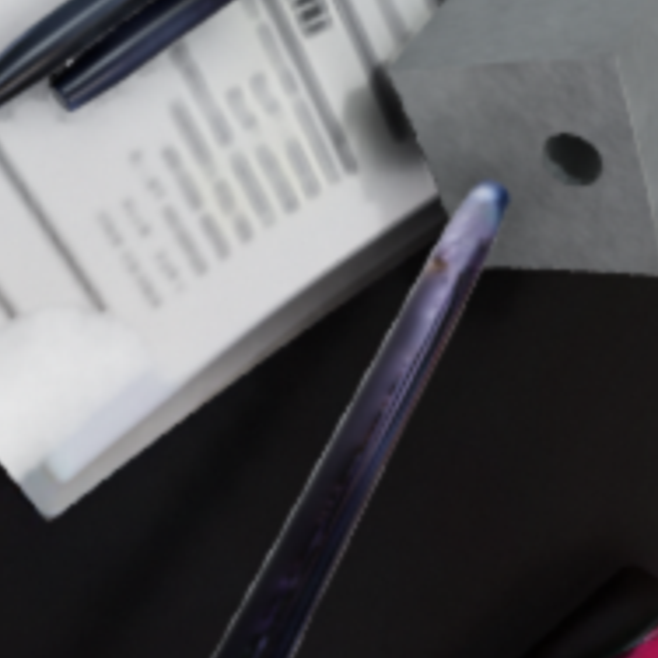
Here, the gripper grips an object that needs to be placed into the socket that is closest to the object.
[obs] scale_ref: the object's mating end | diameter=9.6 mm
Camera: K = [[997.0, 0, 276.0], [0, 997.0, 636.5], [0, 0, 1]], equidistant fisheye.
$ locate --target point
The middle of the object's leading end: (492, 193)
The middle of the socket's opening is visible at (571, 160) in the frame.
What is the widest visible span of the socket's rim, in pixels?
66 px
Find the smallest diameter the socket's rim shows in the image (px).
49 px
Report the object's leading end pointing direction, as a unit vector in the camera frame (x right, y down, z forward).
[0.42, -0.83, 0.37]
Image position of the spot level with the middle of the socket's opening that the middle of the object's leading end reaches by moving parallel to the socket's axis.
(502, 175)
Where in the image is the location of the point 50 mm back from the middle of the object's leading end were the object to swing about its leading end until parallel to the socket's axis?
(394, 363)
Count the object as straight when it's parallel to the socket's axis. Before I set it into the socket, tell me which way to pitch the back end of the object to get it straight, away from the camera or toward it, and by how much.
Away from the camera by 2°
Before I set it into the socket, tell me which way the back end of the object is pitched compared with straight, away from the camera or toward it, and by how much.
Toward the camera by 2°
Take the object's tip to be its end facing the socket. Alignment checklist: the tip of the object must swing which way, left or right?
right
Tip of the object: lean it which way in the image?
Right
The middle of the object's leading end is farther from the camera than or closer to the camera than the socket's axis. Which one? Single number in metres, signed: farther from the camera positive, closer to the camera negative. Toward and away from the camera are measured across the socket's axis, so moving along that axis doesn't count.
0.0125
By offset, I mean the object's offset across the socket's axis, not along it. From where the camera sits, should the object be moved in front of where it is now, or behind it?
in front
